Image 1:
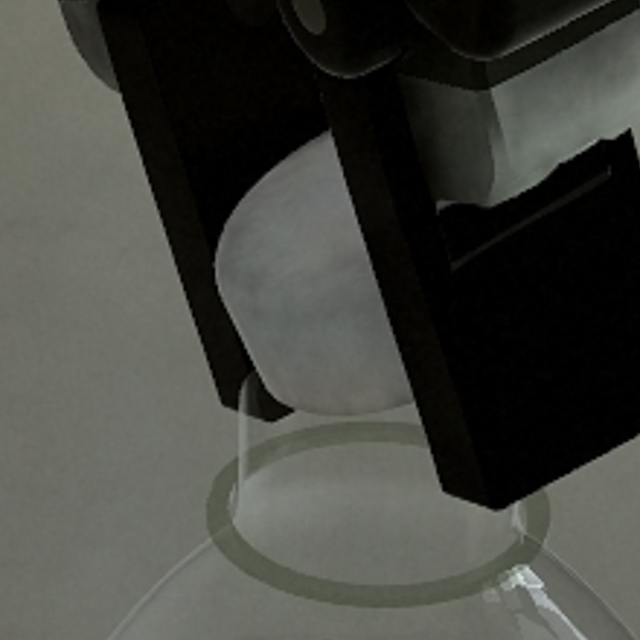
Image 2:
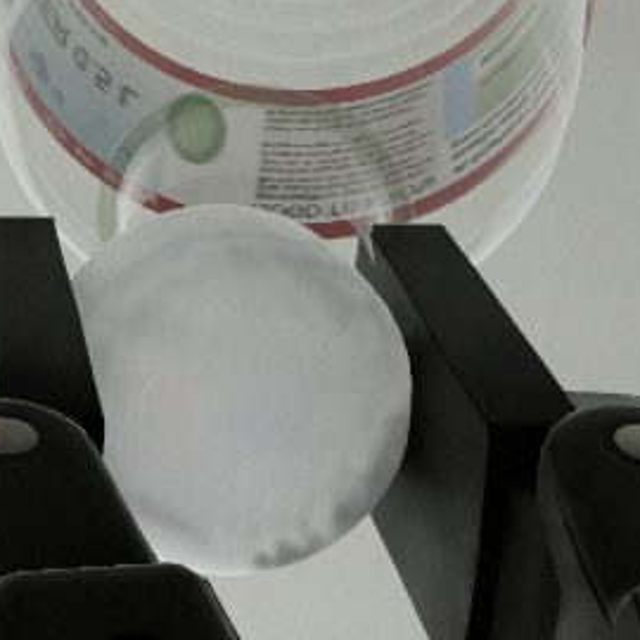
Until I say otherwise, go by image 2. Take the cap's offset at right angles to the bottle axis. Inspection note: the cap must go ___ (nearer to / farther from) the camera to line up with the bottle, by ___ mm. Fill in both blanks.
Nearer to, 3 mm
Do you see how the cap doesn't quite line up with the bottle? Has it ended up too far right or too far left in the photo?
It's ended up too far left.
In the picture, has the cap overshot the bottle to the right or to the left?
It has overshot to the left.
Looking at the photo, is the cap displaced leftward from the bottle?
Yes
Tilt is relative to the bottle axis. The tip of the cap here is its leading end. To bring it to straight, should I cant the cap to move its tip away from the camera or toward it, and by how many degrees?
Tip toward the camera, 22.7°
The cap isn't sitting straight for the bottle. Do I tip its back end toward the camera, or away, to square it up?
Away
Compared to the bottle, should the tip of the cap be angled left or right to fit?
Right.
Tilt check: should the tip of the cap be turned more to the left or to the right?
right
